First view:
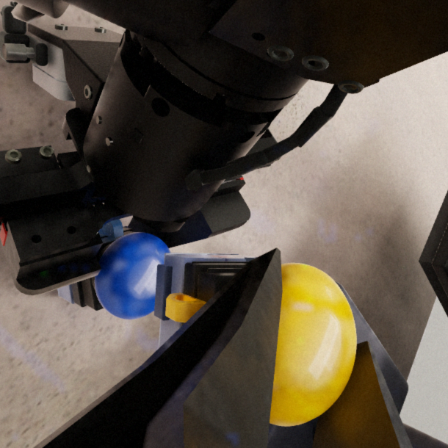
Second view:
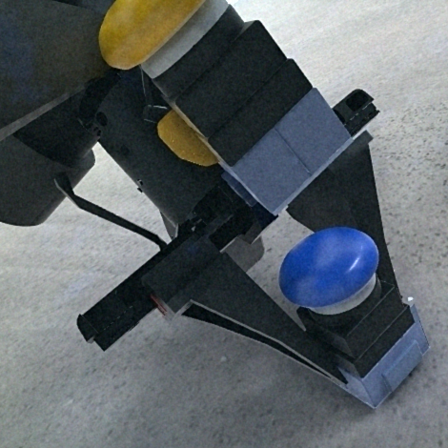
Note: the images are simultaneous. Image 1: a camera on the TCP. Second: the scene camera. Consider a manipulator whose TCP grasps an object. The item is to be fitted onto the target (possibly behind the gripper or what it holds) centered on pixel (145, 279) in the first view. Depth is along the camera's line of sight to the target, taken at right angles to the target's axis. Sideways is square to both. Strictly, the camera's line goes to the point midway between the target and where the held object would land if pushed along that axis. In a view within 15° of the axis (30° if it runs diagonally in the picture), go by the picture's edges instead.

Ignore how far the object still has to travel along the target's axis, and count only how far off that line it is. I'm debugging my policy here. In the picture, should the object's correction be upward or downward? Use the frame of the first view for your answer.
Upward

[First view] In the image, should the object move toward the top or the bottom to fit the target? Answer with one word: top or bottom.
top

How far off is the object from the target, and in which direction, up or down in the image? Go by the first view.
1.0 mm down

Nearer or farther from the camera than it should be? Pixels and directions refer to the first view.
farther

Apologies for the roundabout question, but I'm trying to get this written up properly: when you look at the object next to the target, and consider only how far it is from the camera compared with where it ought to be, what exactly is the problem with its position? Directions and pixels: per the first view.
It's too far from the camera

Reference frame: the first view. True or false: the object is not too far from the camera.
False

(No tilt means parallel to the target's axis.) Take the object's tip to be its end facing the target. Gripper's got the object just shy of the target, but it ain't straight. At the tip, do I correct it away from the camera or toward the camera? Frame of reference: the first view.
Toward
